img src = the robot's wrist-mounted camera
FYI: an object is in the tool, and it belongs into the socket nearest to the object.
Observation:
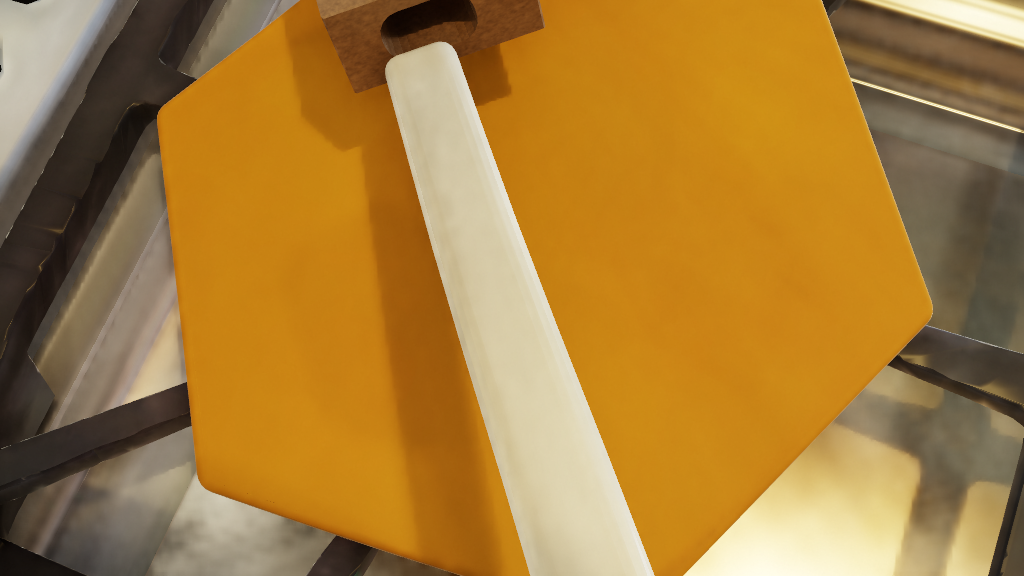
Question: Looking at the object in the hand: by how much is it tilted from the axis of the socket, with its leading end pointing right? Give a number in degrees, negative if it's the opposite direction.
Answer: 0
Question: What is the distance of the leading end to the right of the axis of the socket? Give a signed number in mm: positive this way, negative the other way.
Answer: -4.1
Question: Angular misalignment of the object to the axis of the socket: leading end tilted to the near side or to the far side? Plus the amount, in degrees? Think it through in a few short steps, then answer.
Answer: Leading end at [419, 58]
50 mm back along its center line: [470, 216]
If it were straight, that would be at [482, 247]
The difference has a component of 29.6 px to the near side
At about 3.38 px/mm, that's 29.6 / 3.38 = 8.8 mm
Its tail end leans asin(8.8 / 50) = 10° that way, so its leading end points to the far side
Answer: Far side, 10°
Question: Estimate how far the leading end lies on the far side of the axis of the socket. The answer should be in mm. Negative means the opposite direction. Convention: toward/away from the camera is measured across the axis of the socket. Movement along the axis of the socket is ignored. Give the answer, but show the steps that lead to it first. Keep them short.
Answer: Leading end at [419, 58], socket at [429, 27]
Gap along the axis ≈ 5.5 mm
Pushed straight in, it lands at [413, 40]
Its miss has a component of 7.4 px to the far side
Scale that way ≈ 3.63 px/mm
Offset = 7.4 / 3.63 = 2.0 mm
Answer: 2.0
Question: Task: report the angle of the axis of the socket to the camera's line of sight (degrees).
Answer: 43°
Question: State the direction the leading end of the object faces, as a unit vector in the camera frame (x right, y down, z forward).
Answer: [-0.23, -0.68, 0.69]
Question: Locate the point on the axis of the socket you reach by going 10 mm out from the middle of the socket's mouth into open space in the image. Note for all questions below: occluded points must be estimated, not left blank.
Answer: [441, 60]
